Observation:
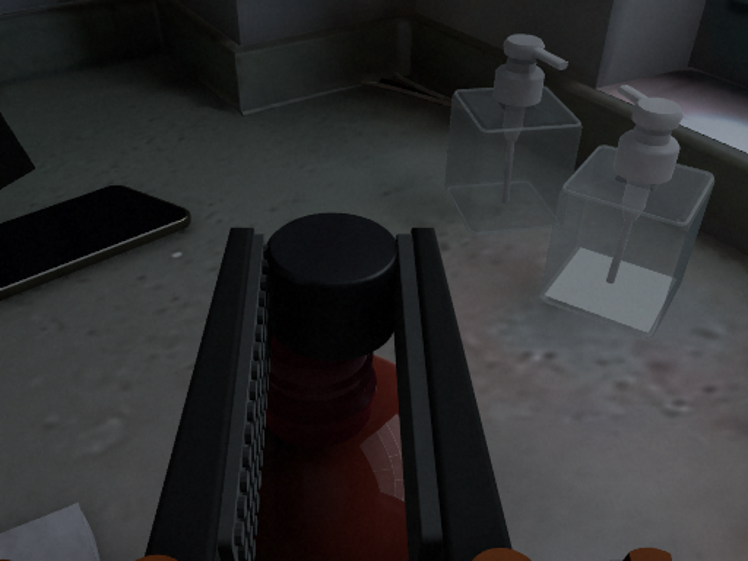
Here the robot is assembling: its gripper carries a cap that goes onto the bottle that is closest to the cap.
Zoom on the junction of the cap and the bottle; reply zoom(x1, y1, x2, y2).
zoom(180, 160, 470, 450)
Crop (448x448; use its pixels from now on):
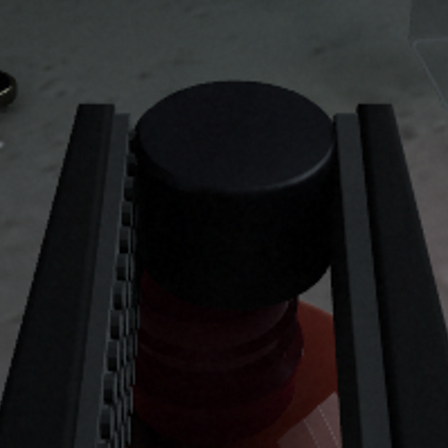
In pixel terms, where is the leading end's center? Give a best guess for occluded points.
[237, 246]
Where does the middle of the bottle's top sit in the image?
[208, 269]
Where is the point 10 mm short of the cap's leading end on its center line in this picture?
[237, 186]
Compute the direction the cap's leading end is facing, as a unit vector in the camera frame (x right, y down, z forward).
[-0.03, 0.81, 0.59]
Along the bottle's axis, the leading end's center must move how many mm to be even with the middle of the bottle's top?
2.4 mm
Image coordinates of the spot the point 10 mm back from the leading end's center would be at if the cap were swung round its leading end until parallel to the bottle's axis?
[235, 186]
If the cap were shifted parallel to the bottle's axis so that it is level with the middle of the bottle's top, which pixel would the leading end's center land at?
[237, 260]
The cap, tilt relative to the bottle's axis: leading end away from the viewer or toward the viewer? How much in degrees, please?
0°
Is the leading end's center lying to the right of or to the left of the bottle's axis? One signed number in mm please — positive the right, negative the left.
+4.0
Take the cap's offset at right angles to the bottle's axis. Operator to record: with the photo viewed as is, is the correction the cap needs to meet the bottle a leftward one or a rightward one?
Leftward
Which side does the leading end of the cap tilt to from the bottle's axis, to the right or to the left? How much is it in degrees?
1° left
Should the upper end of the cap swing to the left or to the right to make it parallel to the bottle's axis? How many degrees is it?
1° left
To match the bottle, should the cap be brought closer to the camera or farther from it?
Closer
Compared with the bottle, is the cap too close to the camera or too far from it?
Too far
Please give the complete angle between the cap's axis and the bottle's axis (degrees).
1
